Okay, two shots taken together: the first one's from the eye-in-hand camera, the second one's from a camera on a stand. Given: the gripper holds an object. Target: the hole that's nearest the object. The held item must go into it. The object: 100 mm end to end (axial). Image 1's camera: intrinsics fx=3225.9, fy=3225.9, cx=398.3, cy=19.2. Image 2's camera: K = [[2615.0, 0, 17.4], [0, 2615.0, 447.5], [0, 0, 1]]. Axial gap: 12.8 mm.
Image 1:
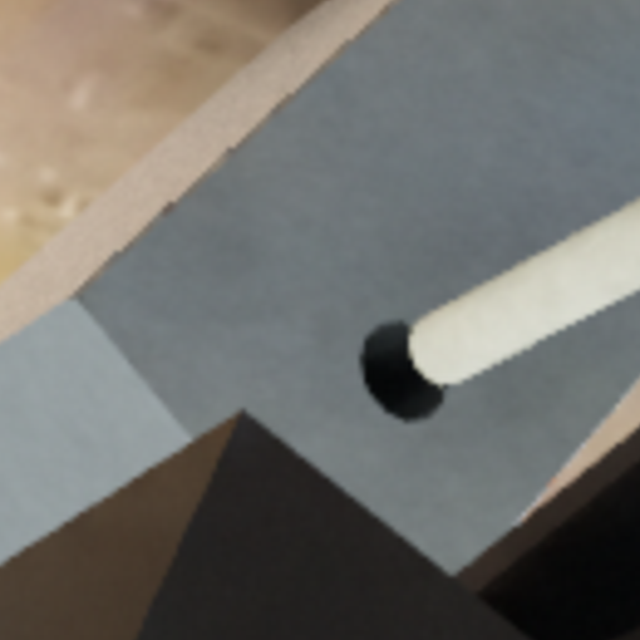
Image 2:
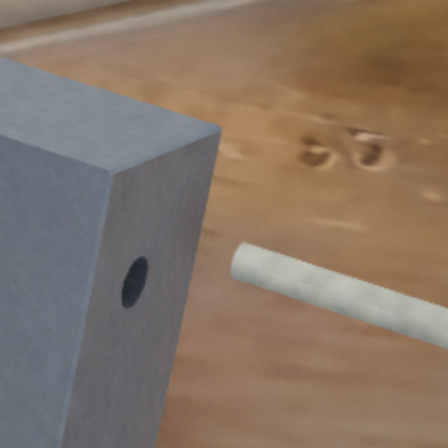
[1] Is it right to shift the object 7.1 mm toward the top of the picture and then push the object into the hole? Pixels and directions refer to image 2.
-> No. That move goes the wrong way. Shift the object 7.1 mm toward the bottom of the picture. Then guide it straight in.
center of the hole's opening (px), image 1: (403, 371)
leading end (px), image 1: (439, 350)
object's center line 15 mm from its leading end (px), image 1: (575, 277)
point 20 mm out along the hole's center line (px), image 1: (575, 280)
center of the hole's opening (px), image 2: (134, 282)
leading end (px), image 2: (238, 260)
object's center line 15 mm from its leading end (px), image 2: (345, 295)
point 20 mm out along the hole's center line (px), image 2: (272, 329)
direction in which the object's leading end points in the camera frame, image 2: [-0.86, -0.32, 0.39]
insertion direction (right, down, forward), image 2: [-0.86, -0.33, 0.39]
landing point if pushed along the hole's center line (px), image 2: (150, 230)
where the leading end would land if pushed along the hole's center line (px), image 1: (332, 407)
